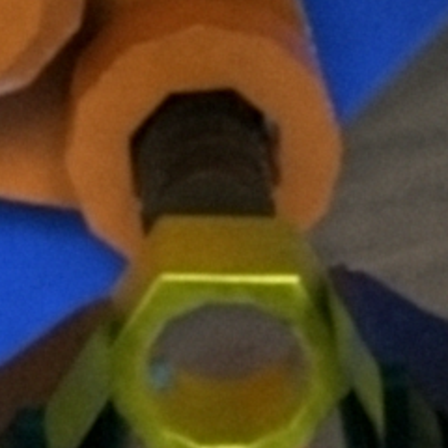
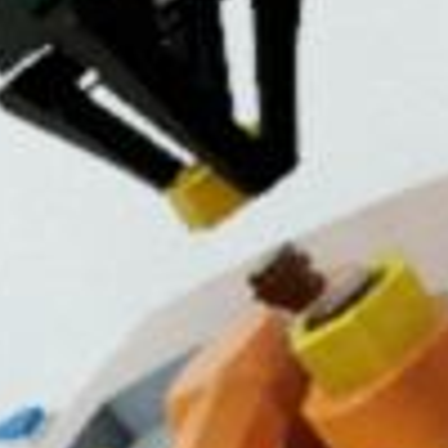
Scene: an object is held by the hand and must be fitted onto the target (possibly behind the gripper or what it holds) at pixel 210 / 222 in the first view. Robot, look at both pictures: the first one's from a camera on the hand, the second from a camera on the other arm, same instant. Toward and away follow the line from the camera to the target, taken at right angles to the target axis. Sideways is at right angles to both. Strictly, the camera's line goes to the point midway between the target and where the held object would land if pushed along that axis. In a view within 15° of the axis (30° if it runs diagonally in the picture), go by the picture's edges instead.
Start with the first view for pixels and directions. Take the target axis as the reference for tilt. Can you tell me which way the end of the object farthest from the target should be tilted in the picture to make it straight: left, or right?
Right

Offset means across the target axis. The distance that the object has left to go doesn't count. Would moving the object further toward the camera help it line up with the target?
Yes

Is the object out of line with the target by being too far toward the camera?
No
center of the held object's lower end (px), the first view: (223, 312)
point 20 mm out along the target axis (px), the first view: (222, 291)
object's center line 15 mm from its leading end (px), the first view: (226, 372)
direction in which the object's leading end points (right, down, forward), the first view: [-0.03, -0.56, 0.83]
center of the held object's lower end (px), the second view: (241, 197)
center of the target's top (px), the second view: (267, 258)
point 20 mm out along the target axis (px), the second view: (232, 205)
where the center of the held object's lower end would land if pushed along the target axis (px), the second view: (275, 250)
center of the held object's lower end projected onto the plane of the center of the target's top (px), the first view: (212, 242)
